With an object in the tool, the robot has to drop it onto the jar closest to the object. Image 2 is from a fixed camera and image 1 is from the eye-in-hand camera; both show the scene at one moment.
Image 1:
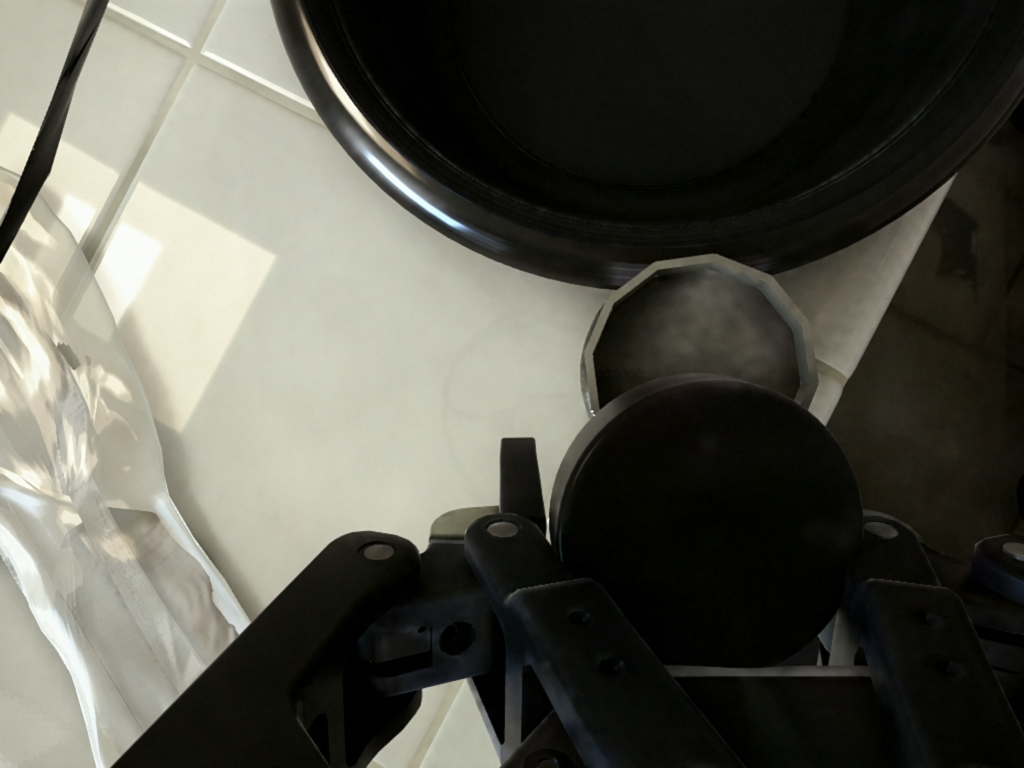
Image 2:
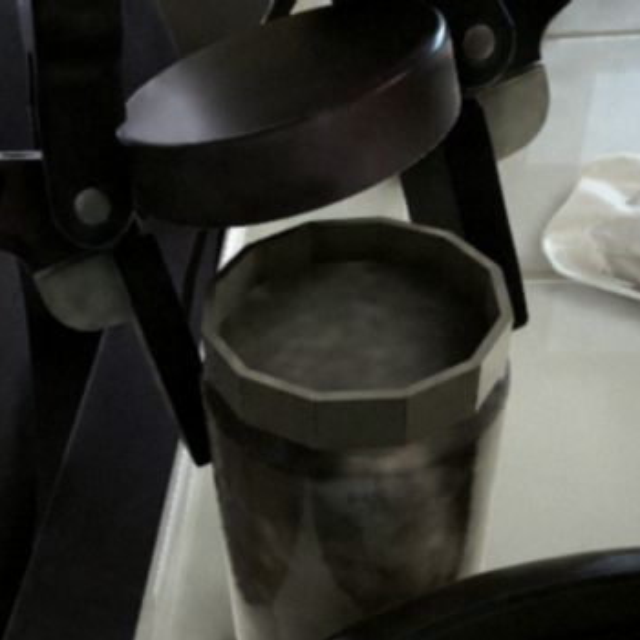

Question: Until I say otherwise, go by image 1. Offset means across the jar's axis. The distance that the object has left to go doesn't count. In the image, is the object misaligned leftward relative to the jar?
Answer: Yes

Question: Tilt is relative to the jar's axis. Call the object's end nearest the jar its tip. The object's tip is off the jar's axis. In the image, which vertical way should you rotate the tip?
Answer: Down

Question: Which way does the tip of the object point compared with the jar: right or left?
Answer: Left

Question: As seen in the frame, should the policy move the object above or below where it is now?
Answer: Above

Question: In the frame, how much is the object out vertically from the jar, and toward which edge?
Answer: 23.7 mm, toward the bottom edge
